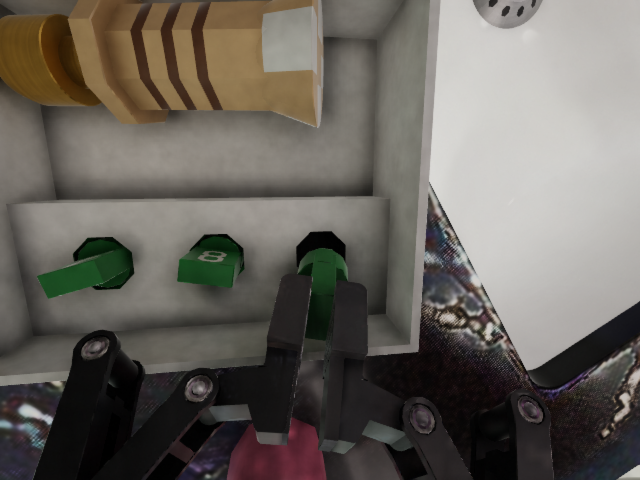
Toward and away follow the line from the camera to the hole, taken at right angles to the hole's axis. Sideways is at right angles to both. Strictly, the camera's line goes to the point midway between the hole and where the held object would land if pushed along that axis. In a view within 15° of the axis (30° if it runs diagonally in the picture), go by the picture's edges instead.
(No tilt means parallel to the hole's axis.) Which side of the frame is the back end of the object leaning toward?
Left
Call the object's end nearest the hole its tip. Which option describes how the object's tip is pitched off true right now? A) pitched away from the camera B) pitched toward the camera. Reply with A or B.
B
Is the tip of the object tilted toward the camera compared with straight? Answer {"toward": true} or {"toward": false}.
{"toward": true}
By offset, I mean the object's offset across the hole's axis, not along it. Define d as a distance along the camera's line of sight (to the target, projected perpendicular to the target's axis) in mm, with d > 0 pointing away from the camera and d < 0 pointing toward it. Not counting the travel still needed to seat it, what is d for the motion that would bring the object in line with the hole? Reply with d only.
-2.4
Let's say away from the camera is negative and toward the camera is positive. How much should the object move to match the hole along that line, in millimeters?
+2.4 mm
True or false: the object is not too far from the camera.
False
